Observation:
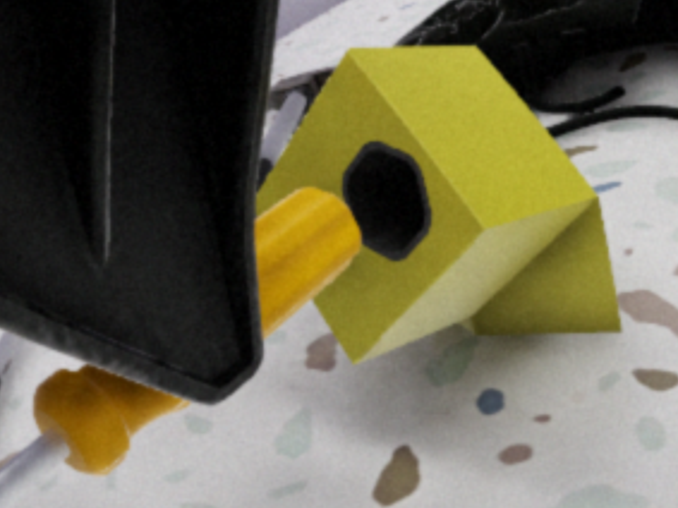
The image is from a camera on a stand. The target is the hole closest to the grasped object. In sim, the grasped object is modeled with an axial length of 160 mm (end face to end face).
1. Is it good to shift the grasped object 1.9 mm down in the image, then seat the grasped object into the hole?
Not yet. That move goes the wrong way. Tilt the grasped object's tail end 18 degrees up in the image and 3 degrees farther from the camera, pivoting on its leading end. Move the grasped object 1.9 mm up in the image. Then push it straight in.
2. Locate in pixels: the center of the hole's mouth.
(384, 201)
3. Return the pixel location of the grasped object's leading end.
(328, 224)
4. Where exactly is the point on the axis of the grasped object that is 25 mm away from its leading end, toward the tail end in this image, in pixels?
(244, 290)
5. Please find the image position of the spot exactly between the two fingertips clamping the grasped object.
(146, 400)
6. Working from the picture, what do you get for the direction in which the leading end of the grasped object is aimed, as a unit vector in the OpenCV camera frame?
[0.61, -0.56, 0.55]
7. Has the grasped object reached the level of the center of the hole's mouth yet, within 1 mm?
No
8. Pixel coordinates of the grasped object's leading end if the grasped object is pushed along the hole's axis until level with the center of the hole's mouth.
(389, 209)
